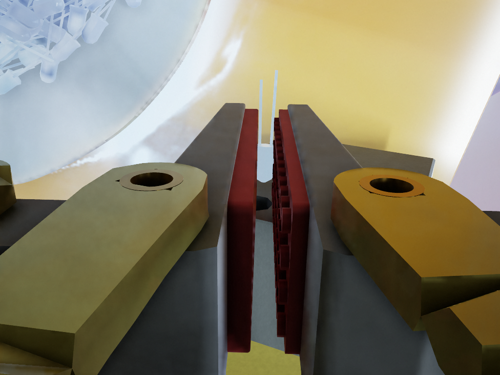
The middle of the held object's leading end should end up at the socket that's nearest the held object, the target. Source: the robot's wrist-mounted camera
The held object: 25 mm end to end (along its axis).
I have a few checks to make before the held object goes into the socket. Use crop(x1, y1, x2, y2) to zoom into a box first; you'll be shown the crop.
crop(110, 40, 360, 290)
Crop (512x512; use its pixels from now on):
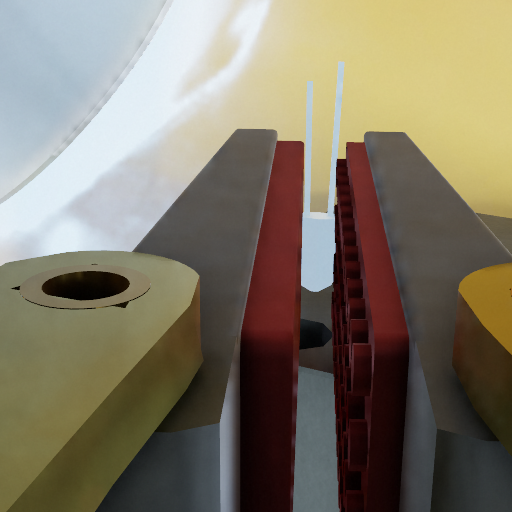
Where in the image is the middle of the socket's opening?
(295, 333)
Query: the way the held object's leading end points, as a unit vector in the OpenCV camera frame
[-0.05, 0.97, 0.22]
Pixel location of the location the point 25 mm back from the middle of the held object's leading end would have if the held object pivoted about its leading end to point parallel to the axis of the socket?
(325, 66)
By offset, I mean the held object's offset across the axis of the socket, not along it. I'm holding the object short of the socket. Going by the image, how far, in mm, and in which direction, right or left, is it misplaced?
1.9 mm, right
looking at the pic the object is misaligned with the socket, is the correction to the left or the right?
to the left
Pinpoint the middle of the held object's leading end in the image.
(314, 290)
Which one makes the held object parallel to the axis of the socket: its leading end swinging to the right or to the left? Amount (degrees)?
right, 1°
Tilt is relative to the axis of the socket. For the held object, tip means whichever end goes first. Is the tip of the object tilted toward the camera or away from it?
toward
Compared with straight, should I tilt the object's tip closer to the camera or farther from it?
Farther from the camera.
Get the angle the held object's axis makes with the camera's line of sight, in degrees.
78°
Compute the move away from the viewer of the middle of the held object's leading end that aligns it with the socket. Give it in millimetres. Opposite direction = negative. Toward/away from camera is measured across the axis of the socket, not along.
6.4
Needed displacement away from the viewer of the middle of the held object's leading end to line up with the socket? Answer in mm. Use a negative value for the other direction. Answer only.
6.4
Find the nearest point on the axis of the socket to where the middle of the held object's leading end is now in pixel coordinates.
(298, 269)
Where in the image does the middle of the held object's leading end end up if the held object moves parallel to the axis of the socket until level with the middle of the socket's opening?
(311, 357)
